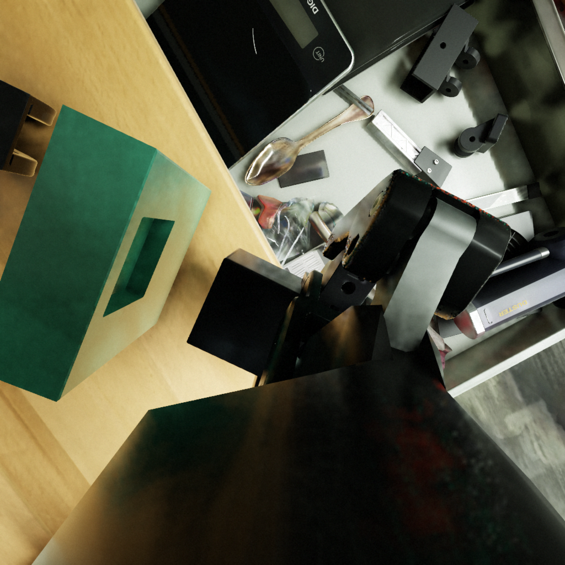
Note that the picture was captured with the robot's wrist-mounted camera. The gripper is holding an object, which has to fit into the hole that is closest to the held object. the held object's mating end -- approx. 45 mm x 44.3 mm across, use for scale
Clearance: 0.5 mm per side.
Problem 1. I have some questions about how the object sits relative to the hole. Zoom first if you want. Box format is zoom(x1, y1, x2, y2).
zoom(40, 160, 290, 410)
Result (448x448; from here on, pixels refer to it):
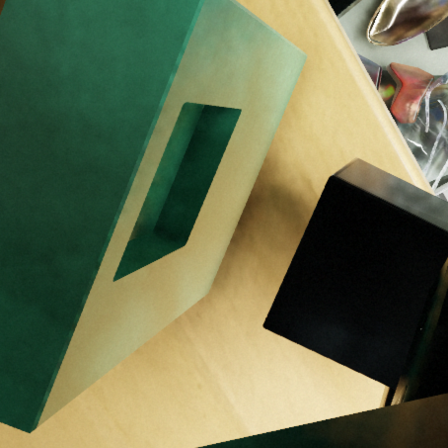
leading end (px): (311, 232)
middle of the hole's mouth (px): (185, 185)
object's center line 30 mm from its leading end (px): (406, 276)
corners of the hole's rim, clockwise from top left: (184, 101), (242, 109), (186, 245), (111, 282)
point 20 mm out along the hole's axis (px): (256, 216)
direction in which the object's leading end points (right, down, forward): [-0.90, -0.43, -0.09]
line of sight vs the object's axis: 85°
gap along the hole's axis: 34 mm
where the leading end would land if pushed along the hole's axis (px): (197, 182)
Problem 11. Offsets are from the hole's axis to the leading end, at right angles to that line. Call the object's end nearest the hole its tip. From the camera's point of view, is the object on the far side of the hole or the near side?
The far side
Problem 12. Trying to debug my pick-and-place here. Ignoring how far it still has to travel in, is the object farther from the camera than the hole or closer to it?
Farther
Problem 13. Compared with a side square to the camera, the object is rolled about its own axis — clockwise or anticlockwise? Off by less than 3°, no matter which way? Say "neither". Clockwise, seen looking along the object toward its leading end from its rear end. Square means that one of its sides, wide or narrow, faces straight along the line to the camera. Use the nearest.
anticlockwise
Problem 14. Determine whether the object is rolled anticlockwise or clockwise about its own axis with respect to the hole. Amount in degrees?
anticlockwise, 4°
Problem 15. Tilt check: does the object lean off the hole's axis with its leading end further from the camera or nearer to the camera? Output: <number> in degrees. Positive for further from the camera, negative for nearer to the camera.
0
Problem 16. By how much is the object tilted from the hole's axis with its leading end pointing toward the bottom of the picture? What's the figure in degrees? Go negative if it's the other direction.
-1
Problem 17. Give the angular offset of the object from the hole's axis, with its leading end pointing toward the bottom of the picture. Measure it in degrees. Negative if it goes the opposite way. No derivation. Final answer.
-1
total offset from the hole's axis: 9 mm
